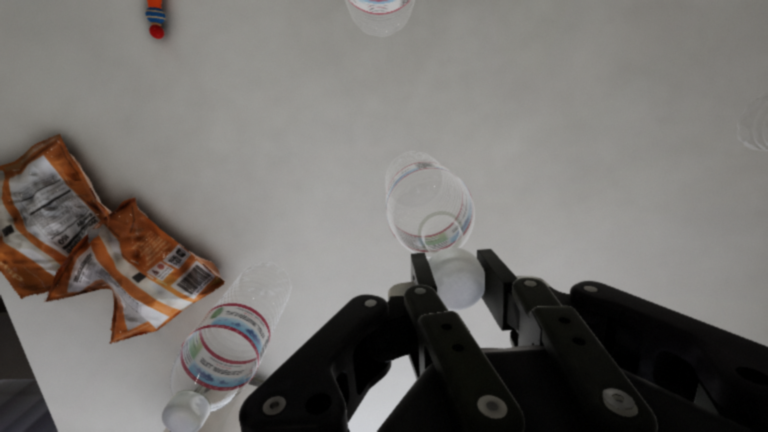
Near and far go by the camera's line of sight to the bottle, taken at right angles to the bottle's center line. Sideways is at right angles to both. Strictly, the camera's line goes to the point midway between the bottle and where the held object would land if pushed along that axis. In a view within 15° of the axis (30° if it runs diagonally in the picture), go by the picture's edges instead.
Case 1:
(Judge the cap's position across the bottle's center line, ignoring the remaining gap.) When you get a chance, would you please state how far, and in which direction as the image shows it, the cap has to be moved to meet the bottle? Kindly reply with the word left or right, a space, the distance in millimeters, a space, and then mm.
right 4.1 mm

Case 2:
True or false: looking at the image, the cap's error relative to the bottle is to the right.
False

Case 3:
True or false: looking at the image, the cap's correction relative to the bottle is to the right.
True

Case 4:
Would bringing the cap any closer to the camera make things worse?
No
